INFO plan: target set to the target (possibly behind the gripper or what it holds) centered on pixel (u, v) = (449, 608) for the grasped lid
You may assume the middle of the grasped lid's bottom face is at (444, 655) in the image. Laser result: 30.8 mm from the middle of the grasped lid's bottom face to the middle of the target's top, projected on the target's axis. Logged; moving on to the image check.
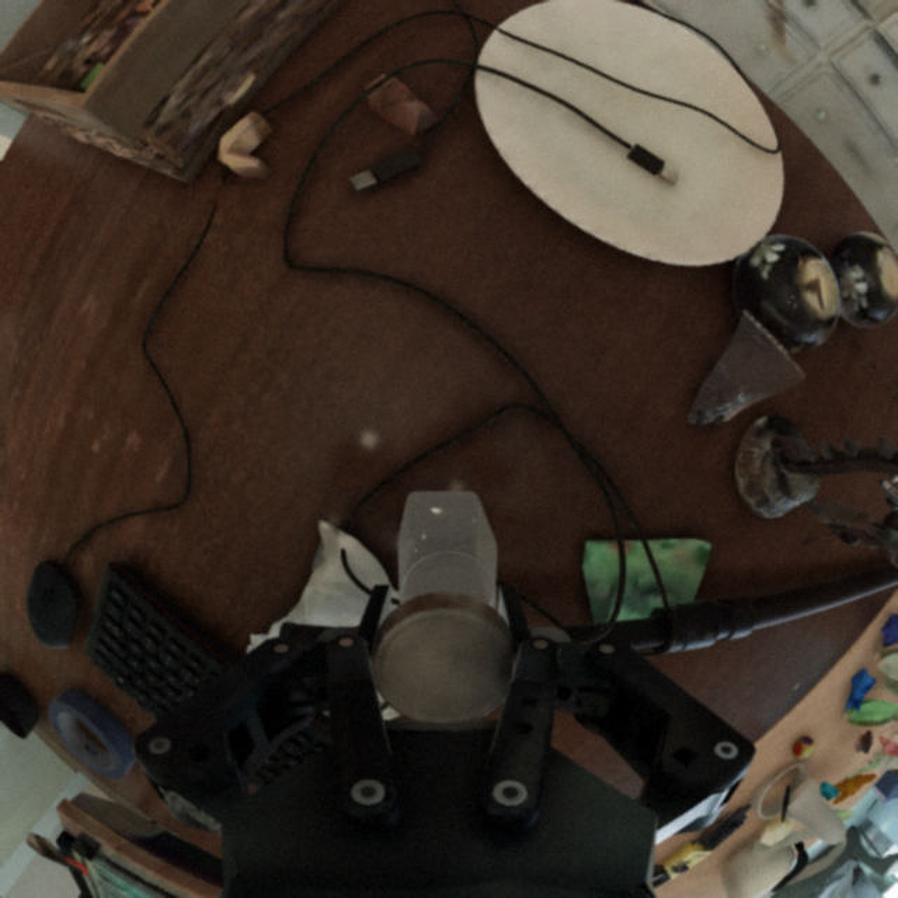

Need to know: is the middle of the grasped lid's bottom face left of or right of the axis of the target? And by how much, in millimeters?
left, 2.1 mm
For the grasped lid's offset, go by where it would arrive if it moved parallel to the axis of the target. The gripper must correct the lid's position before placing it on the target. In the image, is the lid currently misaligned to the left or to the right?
To the left
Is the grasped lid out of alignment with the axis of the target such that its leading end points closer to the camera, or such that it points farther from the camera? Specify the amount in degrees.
farther, 4°
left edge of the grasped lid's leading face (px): (373, 654)
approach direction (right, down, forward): [-0.01, -0.15, 0.99]
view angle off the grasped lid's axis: 31°
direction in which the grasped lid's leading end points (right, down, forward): [-0.01, -0.07, 1.00]
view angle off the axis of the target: 29°
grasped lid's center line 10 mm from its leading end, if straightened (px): (444, 673)
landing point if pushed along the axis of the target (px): (443, 609)
